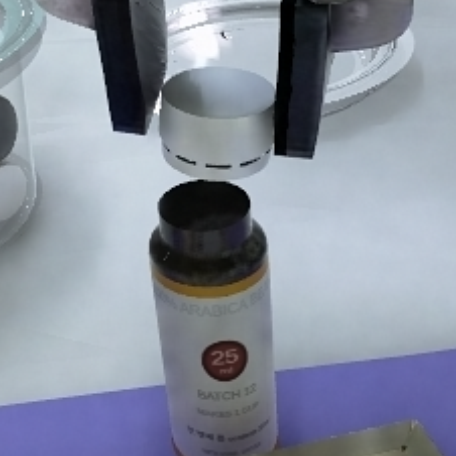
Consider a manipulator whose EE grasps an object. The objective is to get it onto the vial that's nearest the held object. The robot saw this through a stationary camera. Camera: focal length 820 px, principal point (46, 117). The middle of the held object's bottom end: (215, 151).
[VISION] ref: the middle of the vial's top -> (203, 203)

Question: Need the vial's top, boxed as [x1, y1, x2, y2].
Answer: [157, 179, 250, 230]

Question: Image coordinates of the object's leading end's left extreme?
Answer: (161, 151)

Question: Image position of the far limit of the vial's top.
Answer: (201, 179)

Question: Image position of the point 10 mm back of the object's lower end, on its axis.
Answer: (217, 106)

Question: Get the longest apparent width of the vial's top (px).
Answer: 94 px

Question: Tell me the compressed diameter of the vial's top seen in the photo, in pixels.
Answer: 51 px

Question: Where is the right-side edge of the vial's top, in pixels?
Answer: (250, 200)

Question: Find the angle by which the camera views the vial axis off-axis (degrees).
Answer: 56°

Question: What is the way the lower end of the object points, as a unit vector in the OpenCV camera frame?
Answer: [0.06, 0.87, 0.49]

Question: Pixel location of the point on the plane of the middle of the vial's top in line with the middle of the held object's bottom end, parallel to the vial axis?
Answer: (219, 198)

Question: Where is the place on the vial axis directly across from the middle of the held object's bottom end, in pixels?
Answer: (199, 157)

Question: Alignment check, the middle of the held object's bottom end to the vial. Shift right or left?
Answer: Left

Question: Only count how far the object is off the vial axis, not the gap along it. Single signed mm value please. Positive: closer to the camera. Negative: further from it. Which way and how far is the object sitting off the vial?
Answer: -1.6

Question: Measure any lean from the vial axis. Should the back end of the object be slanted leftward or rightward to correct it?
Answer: It should be slanted leftward.

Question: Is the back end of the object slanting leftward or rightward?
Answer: It slants rightward.

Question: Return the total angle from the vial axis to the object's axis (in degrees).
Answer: 6°
